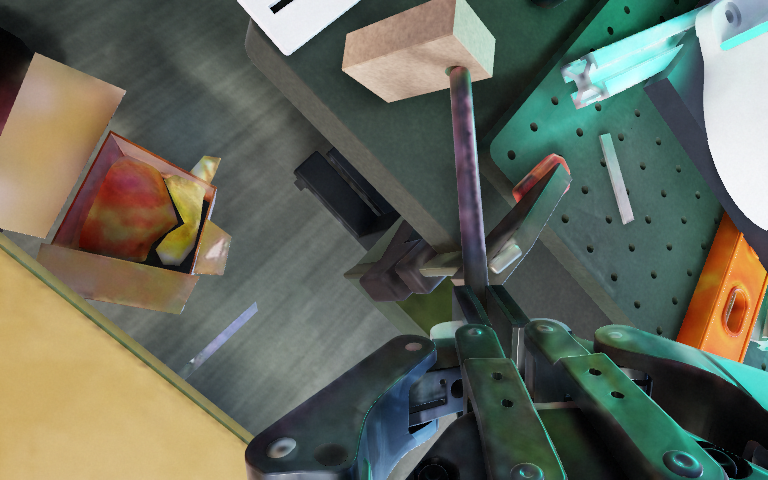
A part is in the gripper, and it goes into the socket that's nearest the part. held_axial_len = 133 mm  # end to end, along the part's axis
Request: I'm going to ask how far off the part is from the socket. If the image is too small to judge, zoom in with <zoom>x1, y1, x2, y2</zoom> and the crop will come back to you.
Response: <zoom>430, 40, 530, 140</zoom>
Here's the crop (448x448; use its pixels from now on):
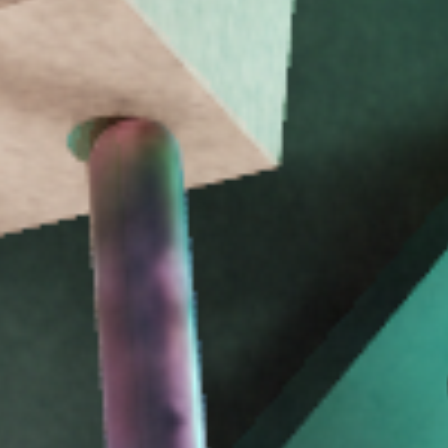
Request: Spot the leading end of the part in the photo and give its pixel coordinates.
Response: (132, 139)
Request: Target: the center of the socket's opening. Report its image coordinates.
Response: (118, 142)
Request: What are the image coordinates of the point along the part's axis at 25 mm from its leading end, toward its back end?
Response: (150, 370)
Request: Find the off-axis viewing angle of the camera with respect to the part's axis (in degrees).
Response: 57°
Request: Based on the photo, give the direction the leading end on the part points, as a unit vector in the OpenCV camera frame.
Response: [-0.03, -0.97, 0.23]
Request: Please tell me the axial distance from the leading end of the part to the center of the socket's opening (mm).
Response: 2 mm
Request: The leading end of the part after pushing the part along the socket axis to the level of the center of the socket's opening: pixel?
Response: (134, 117)
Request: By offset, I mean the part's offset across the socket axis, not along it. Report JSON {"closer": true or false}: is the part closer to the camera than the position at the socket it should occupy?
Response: {"closer": true}
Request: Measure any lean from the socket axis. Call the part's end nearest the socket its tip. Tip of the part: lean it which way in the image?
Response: Right
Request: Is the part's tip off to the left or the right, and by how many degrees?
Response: The left, 9°
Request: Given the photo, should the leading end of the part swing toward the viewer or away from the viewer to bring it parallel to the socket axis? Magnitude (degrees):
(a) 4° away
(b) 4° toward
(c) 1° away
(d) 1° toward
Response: b
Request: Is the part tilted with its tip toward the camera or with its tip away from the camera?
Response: It's tilted 4° with its tip away from the camera.
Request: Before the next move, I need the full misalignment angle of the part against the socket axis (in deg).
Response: 10°
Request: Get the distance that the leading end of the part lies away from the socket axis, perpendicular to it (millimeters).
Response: 5 mm
